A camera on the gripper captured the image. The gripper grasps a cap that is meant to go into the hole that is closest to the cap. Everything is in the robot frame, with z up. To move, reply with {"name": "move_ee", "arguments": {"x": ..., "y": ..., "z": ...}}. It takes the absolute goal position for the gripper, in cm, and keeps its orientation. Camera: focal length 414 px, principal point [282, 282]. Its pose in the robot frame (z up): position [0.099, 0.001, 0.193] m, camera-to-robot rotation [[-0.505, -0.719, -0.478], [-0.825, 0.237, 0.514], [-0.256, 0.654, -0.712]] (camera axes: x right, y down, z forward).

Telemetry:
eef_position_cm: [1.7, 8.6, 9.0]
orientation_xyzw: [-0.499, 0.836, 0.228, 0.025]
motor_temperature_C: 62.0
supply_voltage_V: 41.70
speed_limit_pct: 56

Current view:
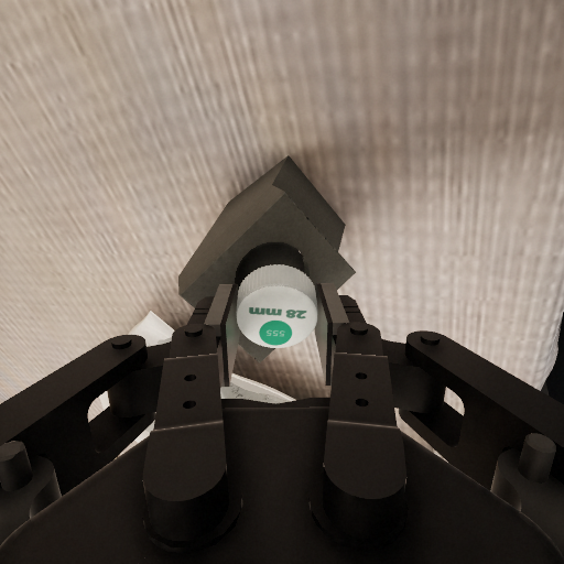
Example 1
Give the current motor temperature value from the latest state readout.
62.0 C
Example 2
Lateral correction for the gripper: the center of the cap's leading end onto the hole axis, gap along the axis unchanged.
{"name": "move_ee", "arguments": {"x": 1.8, "y": 8.4, "z": 8.8}}
